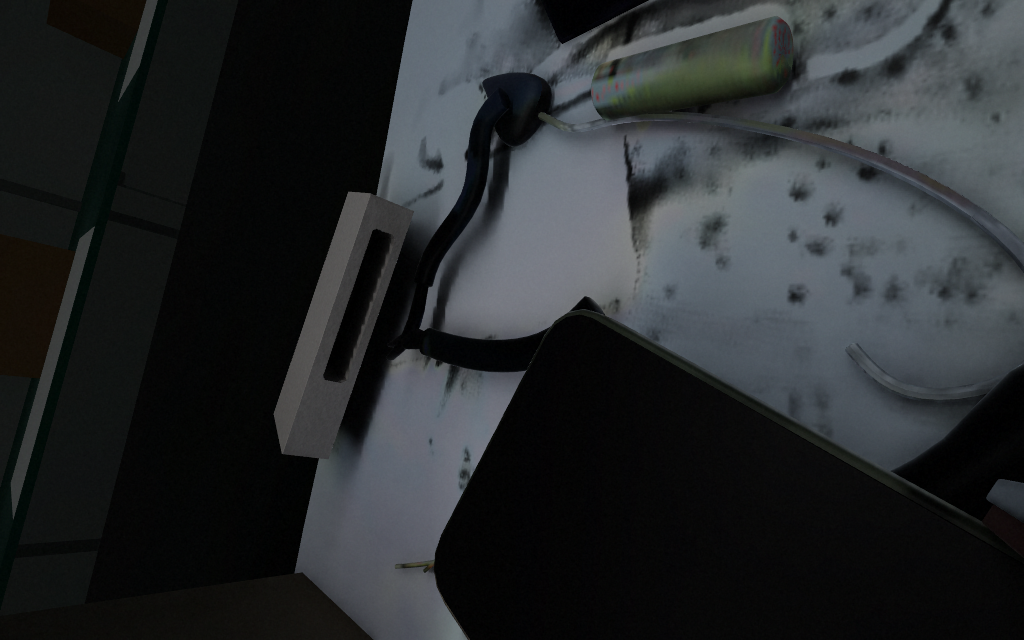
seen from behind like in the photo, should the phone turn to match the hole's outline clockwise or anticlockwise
anticlockwise
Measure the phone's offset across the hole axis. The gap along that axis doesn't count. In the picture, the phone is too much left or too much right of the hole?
Too much right
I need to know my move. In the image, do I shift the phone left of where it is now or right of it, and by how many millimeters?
Left of it, 1.6 mm
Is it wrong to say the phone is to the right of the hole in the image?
No
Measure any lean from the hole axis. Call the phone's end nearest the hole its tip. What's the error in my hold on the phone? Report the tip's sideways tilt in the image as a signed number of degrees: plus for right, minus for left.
-10°
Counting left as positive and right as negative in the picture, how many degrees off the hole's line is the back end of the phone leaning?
-10°
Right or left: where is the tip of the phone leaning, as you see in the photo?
left
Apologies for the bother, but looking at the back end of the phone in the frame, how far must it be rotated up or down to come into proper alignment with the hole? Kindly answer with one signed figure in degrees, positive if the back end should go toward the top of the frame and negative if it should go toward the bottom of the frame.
+12°
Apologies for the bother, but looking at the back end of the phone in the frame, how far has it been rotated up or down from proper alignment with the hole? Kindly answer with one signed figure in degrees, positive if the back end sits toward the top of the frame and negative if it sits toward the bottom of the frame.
-12°
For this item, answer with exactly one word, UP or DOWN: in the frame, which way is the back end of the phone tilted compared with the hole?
DOWN
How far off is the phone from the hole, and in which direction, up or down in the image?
1.2 mm down
